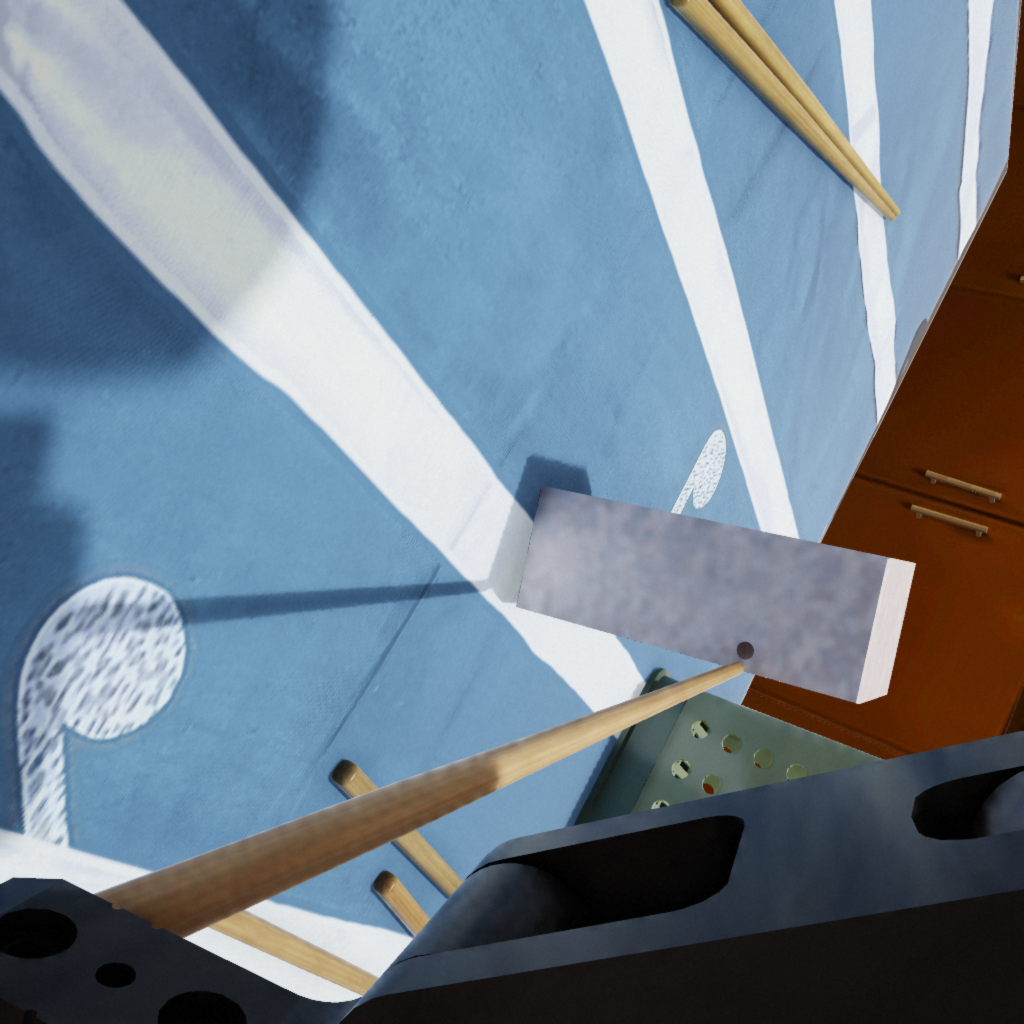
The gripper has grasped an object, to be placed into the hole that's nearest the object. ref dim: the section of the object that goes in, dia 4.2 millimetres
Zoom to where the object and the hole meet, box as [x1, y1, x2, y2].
[690, 620, 790, 720]
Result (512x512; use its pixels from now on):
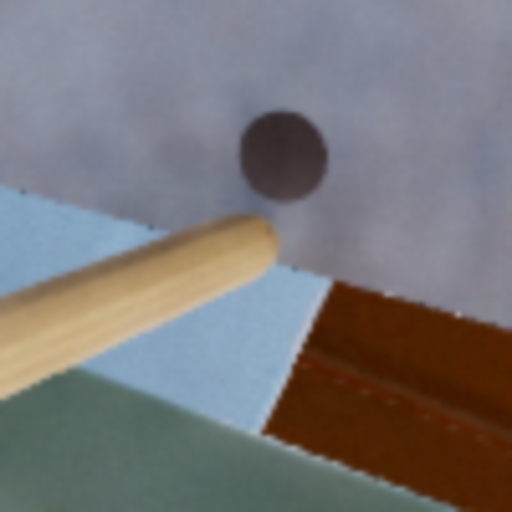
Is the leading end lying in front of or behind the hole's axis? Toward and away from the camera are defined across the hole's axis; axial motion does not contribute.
Behind
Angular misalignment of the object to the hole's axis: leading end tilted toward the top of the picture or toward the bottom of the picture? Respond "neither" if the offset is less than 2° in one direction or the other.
Up
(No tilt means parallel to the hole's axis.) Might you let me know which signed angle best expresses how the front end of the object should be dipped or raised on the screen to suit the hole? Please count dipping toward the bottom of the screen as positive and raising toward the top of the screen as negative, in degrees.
+4.8°
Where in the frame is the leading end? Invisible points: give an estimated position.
[256, 240]
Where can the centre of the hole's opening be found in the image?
[282, 156]
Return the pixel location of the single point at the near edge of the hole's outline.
[327, 151]
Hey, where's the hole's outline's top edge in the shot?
[275, 110]
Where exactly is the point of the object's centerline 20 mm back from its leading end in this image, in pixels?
[136, 289]
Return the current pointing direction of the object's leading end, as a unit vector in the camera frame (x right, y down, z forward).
[0.50, 0.00, 0.86]
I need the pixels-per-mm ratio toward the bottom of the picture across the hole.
18.2
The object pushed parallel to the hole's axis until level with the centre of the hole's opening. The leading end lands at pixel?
[263, 239]
